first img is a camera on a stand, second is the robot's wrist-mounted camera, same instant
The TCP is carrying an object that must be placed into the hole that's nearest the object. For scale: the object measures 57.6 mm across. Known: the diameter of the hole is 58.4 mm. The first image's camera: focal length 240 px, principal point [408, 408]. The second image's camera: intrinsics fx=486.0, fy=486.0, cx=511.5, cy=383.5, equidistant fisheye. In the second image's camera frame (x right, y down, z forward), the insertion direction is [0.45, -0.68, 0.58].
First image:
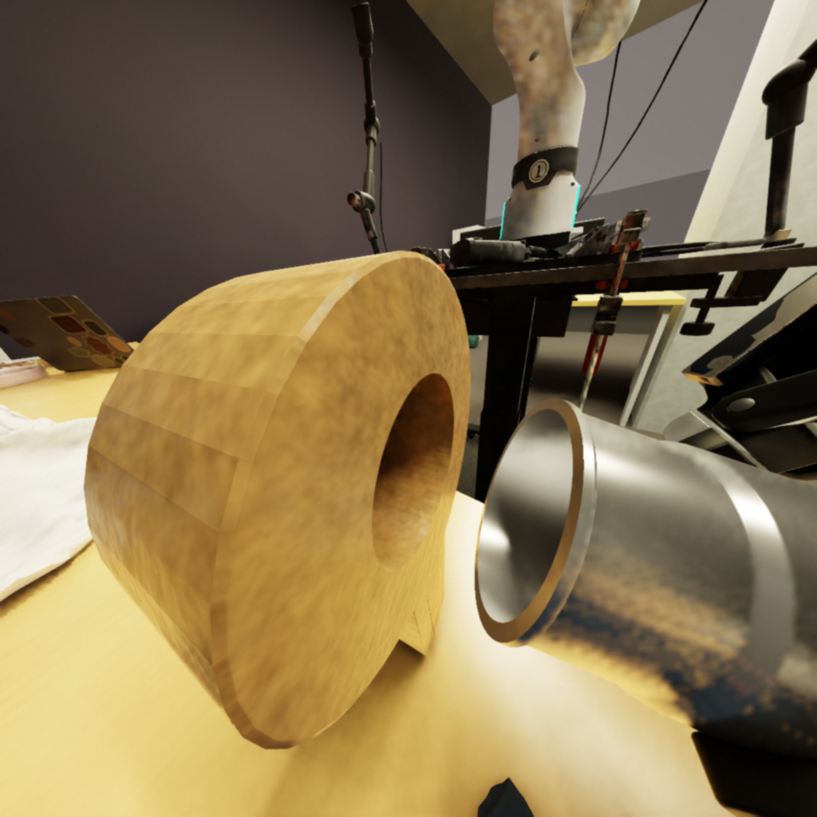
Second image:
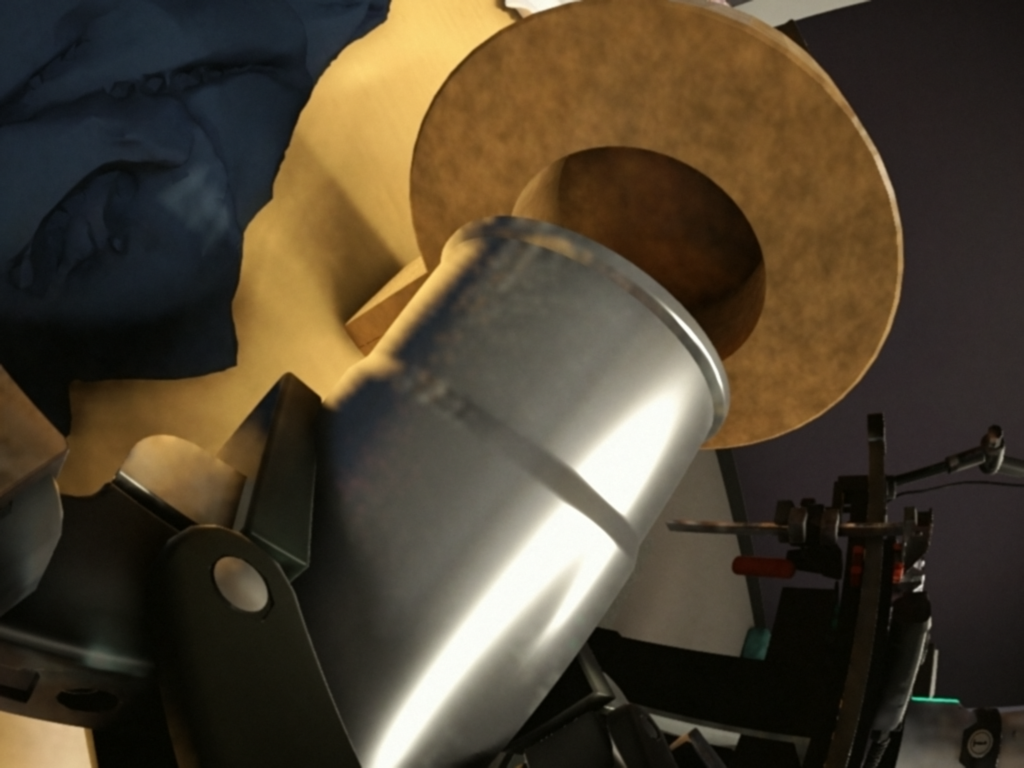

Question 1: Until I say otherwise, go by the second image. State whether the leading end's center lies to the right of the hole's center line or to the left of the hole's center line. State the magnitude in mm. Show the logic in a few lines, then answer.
Leading end at [576, 345], hole at [629, 276]
Gap along the axis ≈ 25.8 mm
Pushed straight in, it lands at [619, 269]
Its miss has a component of 12.4 px left
Scale that way ≈ 4.66 px/mm
Offset = 12.4 / 4.66 = 2.7 mm
Answer: 2.7 mm left
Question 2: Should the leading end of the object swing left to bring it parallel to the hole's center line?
yes
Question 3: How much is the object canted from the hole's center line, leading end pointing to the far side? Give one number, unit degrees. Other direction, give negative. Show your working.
If it were straight, the object would be seen about 47° from end-on
It's seen about 64° from end-on
Its rear end leans 64 - 47 = 17° to the far side, so its leading end points to the near side
Answer: -17
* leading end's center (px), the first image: [512, 500]
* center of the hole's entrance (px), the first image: [426, 466]
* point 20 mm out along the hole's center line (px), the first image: [492, 484]
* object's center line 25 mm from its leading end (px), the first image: [614, 541]
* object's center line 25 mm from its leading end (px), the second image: [496, 460]
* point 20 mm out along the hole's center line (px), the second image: [600, 333]
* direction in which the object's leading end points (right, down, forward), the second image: [0.56, -0.77, 0.30]
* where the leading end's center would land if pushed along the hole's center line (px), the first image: [423, 474]
